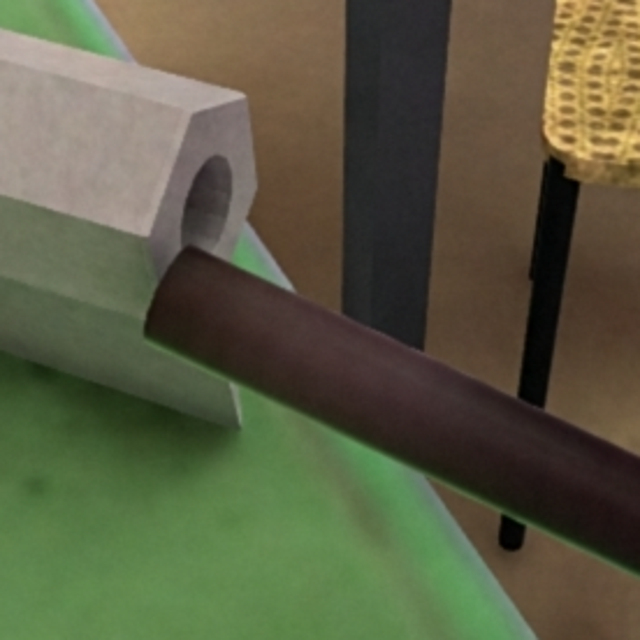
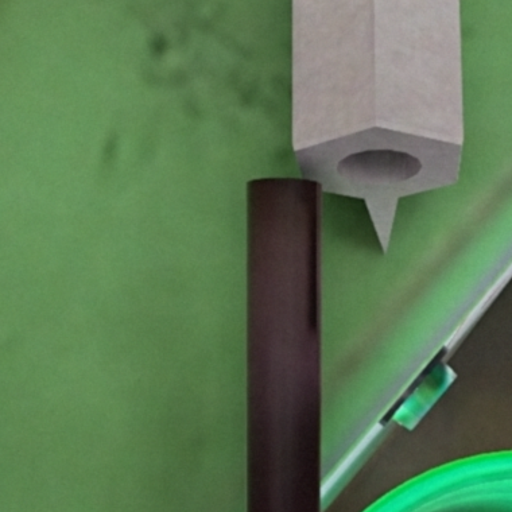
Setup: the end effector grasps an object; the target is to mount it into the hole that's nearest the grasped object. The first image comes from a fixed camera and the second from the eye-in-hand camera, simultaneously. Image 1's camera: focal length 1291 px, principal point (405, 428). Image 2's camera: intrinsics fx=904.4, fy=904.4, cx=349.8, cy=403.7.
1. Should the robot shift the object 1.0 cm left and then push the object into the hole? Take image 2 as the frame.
Not yet. That move goes the wrong way. Swing the object's back end 12° toward the camera, pivoting on its leading end. Shift the object 1.0 cm right. Then push it straight in.
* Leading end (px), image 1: (169, 293)
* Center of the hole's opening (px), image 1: (207, 209)
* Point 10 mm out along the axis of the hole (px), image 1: (329, 245)
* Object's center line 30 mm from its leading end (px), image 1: (557, 478)
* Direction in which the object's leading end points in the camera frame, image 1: [-0.90, -0.43, 0.05]
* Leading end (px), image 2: (283, 184)
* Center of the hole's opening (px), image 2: (379, 167)
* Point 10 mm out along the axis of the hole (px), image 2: (380, 263)
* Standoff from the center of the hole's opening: 0.2 cm
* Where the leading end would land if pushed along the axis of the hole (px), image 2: (283, 166)
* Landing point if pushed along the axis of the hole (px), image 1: (145, 286)
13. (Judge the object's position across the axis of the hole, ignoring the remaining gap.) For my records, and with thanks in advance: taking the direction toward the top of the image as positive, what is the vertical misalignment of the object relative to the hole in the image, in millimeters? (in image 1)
-7 mm
